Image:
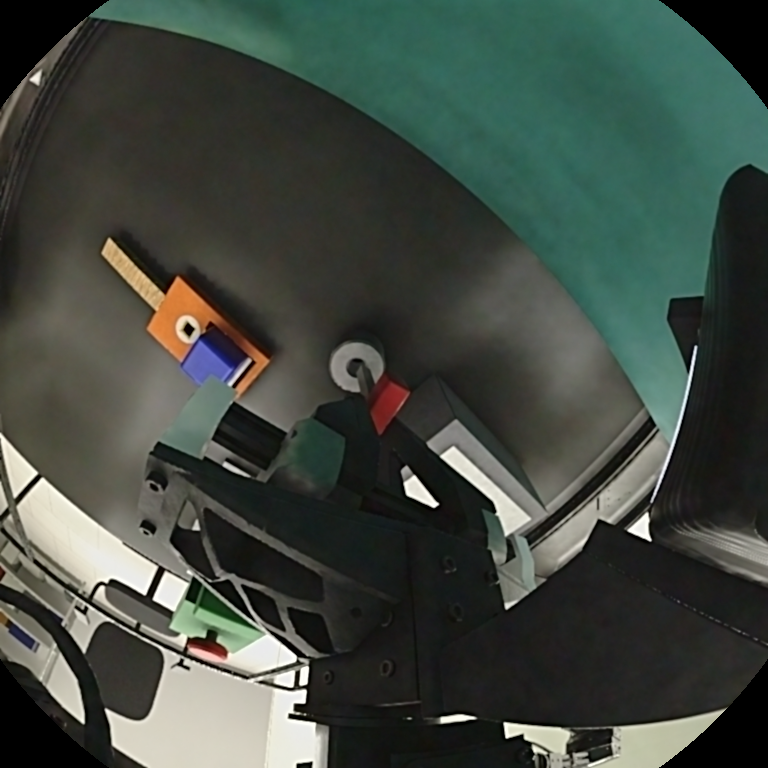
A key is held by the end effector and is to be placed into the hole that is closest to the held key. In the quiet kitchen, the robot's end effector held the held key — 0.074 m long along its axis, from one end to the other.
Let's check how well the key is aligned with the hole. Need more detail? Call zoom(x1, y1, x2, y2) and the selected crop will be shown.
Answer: zoom(290, 320, 390, 420)
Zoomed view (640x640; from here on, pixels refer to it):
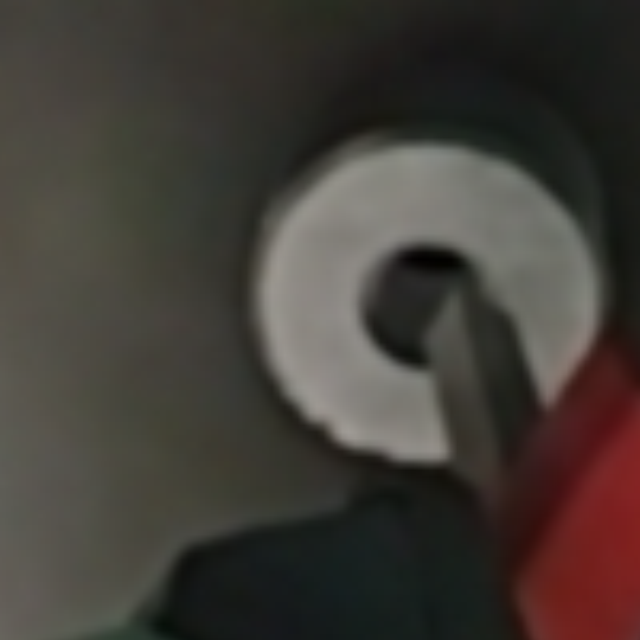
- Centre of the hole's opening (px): [429, 304]
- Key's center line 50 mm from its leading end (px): [520, 520]
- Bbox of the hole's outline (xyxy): [361, 241, 497, 367]
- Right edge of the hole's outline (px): [498, 308]
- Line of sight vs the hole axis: 22 degrees
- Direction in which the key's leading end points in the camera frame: [-0.15, -0.38, 0.91]
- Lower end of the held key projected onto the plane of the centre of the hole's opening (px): [470, 277]
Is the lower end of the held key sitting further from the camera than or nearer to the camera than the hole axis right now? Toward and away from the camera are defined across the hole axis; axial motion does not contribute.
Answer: Nearer
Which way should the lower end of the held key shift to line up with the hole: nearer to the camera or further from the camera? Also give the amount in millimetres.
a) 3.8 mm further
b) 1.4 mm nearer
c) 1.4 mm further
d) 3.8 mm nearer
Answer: a
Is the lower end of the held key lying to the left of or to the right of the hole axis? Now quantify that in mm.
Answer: Right, 4.6 mm
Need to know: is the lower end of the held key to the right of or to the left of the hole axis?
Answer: Right
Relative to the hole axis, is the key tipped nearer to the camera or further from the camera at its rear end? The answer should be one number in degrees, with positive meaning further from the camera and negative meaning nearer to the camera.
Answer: -3
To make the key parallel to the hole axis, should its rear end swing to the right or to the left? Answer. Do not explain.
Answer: Left
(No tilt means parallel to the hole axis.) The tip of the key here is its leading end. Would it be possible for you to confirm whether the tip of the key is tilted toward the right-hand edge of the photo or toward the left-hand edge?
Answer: It is tilted toward the left-hand edge.
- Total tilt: 7 degrees
